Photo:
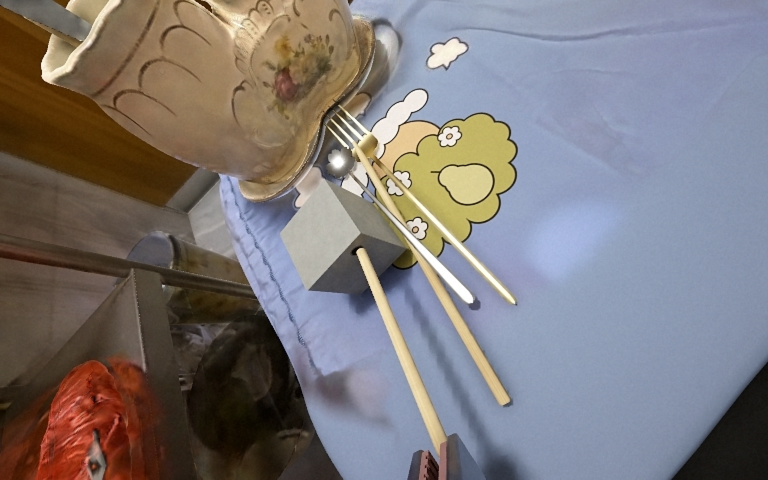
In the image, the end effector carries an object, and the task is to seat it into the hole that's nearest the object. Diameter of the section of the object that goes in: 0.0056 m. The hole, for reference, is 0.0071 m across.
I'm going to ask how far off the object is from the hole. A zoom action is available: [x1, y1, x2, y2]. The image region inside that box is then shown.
[310, 200, 410, 300]
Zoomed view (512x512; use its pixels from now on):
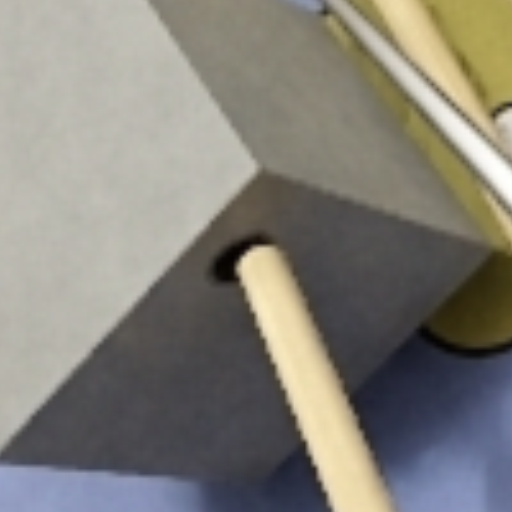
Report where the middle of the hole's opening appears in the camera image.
[240, 259]
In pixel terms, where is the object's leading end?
[258, 256]
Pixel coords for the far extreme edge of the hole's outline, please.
[249, 273]
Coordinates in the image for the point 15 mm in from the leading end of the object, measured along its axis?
[304, 367]
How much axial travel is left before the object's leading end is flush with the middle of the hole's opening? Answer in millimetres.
3.0 mm
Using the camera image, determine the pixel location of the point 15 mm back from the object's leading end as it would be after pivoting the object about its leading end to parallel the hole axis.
[323, 357]
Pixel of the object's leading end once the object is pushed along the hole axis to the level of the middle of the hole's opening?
[245, 236]
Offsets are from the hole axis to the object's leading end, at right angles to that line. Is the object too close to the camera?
Yes.
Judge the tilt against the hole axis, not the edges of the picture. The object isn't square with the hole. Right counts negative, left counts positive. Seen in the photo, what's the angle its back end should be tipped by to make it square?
-9°
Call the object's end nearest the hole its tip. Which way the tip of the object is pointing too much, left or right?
It points too much to the right.
